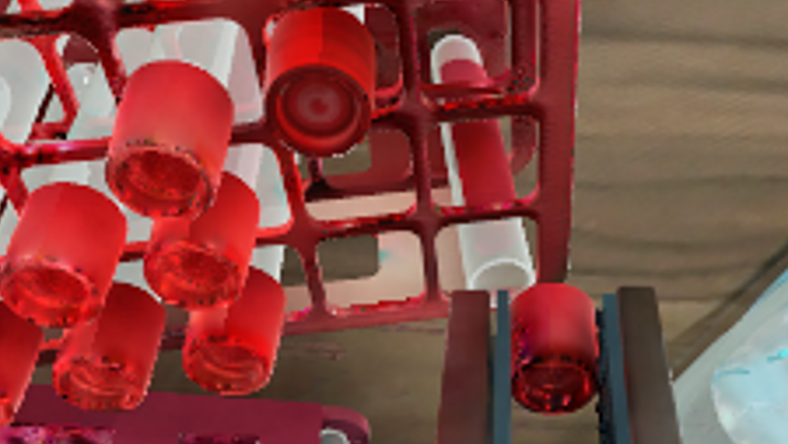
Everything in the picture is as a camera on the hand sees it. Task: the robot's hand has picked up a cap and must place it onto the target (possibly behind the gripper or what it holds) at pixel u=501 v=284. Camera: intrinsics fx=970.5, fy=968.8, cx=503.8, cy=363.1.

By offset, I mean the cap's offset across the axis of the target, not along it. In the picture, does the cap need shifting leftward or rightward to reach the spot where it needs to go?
It needs shifting leftward.

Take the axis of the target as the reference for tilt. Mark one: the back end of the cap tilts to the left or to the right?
left

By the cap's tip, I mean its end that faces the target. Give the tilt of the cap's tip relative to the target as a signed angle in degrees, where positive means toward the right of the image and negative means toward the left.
+9°

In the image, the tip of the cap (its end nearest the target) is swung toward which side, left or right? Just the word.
right

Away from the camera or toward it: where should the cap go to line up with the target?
Toward it
